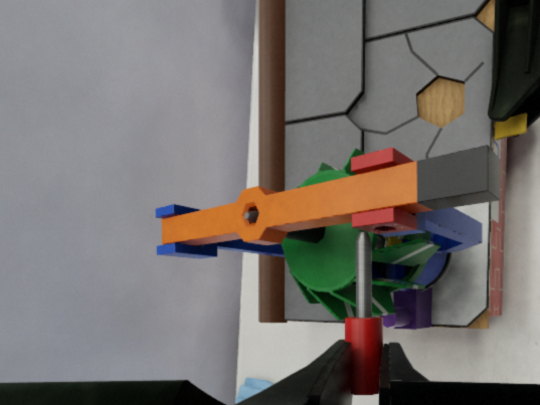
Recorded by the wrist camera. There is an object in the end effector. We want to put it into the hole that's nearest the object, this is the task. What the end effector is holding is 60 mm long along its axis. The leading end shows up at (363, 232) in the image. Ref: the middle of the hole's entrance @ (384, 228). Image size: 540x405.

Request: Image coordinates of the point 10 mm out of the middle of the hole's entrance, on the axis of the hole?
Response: (385, 255)

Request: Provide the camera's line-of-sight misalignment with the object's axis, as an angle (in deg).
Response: 80 deg

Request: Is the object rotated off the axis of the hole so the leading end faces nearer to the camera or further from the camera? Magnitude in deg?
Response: 0 deg

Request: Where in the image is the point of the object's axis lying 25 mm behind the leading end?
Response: (364, 298)

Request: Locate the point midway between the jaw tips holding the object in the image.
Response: (364, 338)

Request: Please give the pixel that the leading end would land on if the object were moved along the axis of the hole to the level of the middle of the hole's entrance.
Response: (363, 228)

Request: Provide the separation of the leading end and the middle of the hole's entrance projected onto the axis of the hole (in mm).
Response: 1.5 mm

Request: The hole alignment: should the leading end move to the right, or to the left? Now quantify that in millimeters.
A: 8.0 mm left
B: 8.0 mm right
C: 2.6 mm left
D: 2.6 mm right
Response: B
